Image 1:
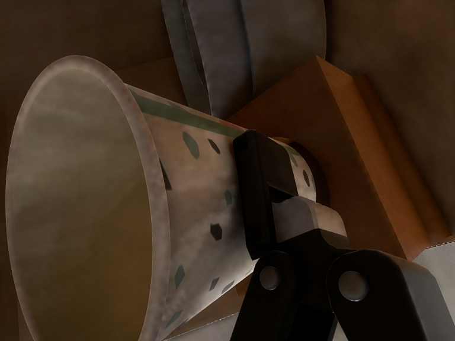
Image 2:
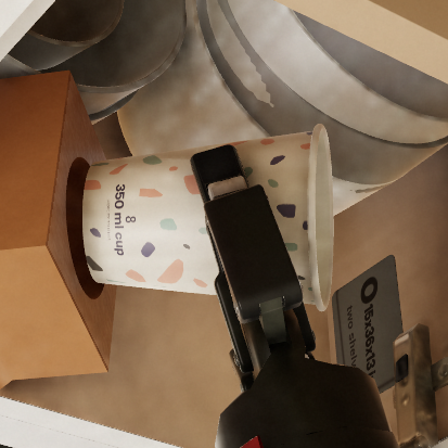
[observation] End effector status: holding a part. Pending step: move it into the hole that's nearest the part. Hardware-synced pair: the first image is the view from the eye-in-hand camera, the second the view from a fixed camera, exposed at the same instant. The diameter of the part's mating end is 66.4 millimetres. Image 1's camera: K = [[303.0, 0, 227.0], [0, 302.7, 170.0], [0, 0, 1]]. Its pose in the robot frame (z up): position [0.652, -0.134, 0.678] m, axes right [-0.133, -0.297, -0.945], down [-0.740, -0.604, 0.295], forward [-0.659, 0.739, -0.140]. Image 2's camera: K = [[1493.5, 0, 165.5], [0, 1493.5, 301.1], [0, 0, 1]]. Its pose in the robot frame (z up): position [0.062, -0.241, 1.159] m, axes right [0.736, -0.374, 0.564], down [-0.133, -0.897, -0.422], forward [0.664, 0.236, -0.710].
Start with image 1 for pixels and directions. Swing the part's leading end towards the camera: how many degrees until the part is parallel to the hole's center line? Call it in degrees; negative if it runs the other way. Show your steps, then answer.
Leading end at (265, 192)
50 mm back along its center line: (206, 201)
If it were straight, that would be at (199, 198)
The difference has a component of 6.4 px closer to the camera
At about 1.53 px/mm, that's 6.4 / 1.53 = 4.2 mm
Its tail end leans asin(4.2 / 50) = 5° that way, so its leading end points farther from the camera
Final answer: 5
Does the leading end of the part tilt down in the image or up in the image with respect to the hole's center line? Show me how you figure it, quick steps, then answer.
Leading end at (265, 192)
50 mm back along its center line: (206, 201)
If it were straight, that would be at (199, 198)
The difference has a component of 3.5 px down in the image
At about 2.28 px/mm, that's 3.5 / 2.28 = 1.5 mm
Its tail end leans asin(1.5 / 50) = 2° that way, so its leading end points up in the image
Final answer: up
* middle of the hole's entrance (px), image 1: (271, 198)
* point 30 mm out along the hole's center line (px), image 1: (237, 202)
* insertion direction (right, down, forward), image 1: [0.68, 0.00, 0.73]
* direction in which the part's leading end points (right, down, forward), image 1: [0.62, -0.02, 0.79]
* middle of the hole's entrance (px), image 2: (87, 228)
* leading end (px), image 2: (97, 222)
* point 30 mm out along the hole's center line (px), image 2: (147, 222)
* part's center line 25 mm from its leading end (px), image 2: (147, 221)
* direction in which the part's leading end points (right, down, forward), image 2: [-0.98, 0.01, 0.20]
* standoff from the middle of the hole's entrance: 4.6 mm
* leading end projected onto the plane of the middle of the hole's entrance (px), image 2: (88, 223)
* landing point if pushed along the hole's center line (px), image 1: (270, 192)
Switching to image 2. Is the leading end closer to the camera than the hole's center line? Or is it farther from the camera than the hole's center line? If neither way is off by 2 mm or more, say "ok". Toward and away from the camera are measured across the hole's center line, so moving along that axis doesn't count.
farther
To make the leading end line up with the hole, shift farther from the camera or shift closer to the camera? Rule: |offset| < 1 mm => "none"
closer
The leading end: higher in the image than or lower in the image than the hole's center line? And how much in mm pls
2.3 mm higher
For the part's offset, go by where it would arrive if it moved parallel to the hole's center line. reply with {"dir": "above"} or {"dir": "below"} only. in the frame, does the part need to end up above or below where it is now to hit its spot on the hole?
{"dir": "below"}
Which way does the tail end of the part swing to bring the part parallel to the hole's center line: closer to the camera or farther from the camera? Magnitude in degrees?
1° closer
